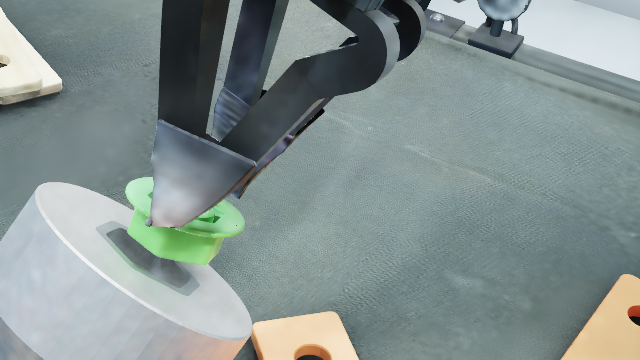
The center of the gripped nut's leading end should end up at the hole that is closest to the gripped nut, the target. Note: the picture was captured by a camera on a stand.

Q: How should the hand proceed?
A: Tilt the gripped nut's tail end 15.3 degrees to the right and 8.5 degrees further from the camera, pivoting on its leading end. Shift the gripped nut 3.2 mm to the left and 5.6 mm nearer to the camera. Then push it straight in.
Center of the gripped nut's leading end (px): (173, 242)
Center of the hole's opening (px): (149, 257)
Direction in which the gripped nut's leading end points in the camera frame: [-0.35, 0.90, 0.27]
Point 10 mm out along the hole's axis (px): (169, 228)
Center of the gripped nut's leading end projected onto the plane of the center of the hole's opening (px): (161, 259)
